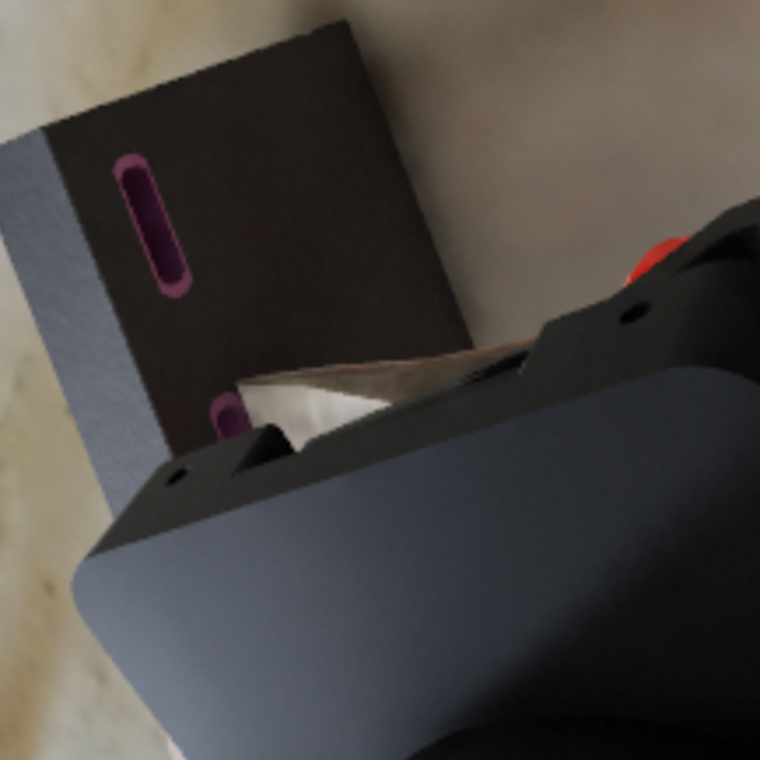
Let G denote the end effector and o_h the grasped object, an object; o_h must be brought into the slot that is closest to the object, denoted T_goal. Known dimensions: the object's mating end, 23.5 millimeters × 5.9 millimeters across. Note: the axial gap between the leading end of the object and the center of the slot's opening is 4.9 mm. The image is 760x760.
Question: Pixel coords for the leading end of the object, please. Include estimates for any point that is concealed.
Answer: (259, 436)
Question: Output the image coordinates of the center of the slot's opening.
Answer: (248, 464)
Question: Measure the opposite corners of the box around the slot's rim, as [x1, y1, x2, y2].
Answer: [217, 404, 277, 525]
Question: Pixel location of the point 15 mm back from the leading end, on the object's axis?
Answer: (303, 430)
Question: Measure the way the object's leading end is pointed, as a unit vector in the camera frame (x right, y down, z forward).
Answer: [-0.58, 0.25, 0.78]
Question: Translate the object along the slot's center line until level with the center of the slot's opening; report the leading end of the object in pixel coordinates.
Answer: (243, 439)
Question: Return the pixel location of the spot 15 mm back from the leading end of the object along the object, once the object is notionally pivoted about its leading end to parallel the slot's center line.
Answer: (311, 429)
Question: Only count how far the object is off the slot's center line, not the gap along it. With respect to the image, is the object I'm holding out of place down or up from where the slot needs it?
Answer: up
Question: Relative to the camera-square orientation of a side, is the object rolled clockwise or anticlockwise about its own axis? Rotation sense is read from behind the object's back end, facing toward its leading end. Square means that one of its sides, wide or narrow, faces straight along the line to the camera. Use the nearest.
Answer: anticlockwise
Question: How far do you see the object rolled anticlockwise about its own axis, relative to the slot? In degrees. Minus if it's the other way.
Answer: -1
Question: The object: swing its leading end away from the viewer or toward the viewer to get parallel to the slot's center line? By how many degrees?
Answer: 7° toward
